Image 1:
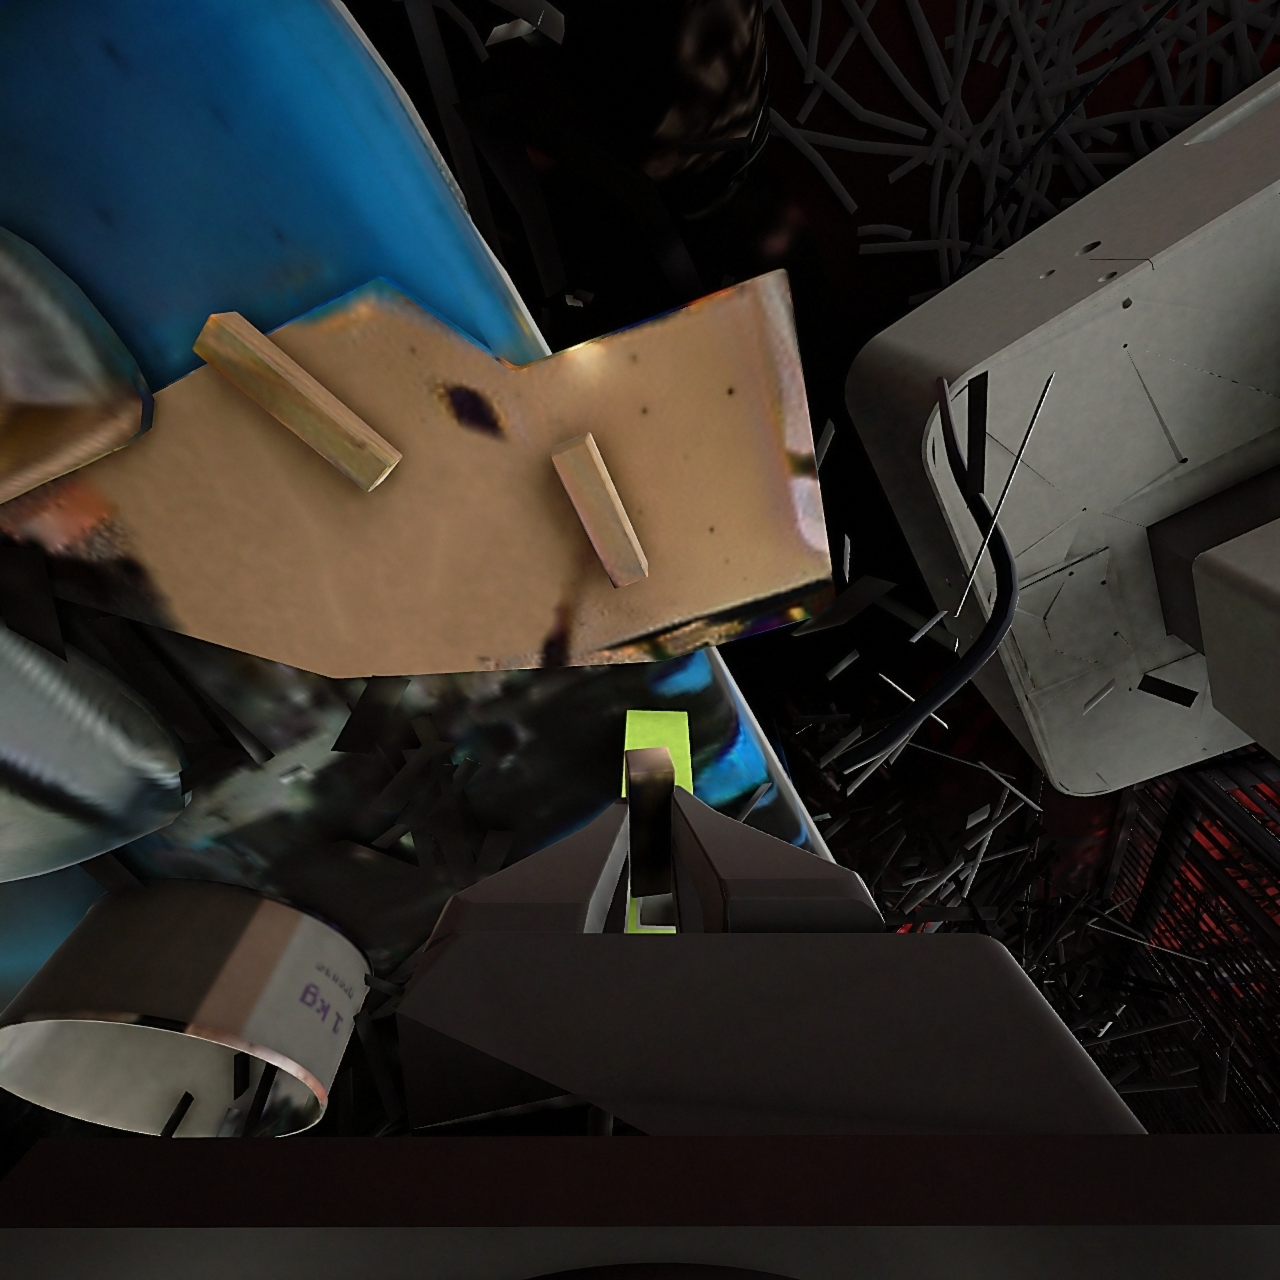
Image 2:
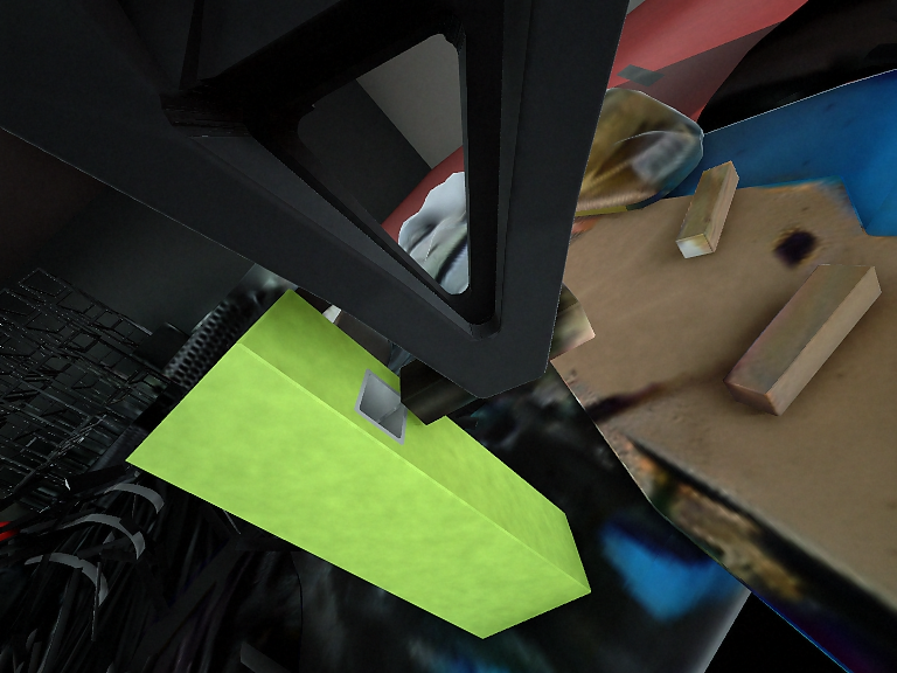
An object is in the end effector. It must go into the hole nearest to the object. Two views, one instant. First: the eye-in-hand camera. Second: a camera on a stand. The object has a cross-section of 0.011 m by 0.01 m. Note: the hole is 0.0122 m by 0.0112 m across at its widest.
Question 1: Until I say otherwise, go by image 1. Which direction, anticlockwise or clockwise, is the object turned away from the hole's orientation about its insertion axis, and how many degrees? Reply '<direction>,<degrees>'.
anticlockwise,9

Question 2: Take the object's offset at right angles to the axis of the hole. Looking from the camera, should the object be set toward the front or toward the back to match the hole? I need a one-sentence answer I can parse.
It should be set toward the front.

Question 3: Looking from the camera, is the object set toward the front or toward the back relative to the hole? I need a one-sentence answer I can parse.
It is set toward the back.

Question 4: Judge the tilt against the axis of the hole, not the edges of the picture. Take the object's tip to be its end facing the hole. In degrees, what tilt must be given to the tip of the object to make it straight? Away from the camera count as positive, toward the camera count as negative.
+10°

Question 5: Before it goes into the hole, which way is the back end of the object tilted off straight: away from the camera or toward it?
The back end is tilted 10° away from the camera.

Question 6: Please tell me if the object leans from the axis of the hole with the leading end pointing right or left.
Right

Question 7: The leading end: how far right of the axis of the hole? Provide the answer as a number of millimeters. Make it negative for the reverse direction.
-4.0

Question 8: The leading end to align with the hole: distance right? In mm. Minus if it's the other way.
4.0

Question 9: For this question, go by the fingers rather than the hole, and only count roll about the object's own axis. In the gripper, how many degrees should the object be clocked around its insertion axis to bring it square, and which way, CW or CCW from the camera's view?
8° CW

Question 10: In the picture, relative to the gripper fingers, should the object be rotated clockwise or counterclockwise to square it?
It should be rotated clockwise.

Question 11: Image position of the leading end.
(649, 881)

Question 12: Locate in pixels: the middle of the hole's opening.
(663, 905)

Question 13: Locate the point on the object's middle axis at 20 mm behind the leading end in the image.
(649, 824)

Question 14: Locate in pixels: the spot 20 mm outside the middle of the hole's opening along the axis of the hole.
(666, 860)

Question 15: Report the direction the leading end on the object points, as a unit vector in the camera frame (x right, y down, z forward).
[0.01, 0.91, 0.41]

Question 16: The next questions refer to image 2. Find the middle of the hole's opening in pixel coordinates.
(384, 405)

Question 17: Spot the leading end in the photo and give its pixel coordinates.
(412, 397)

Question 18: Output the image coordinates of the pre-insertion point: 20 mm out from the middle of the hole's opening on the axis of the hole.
(453, 350)

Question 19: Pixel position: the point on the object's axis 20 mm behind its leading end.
(489, 354)

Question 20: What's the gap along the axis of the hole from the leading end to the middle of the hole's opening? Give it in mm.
3.5 mm

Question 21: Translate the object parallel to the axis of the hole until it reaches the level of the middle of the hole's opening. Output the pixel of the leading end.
(401, 405)

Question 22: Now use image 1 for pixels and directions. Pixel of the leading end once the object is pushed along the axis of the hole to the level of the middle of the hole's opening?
(649, 889)

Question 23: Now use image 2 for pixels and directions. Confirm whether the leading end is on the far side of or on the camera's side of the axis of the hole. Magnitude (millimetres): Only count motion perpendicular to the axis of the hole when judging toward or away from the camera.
5.4 mm to the far side

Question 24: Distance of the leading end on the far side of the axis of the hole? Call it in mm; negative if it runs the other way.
5.4
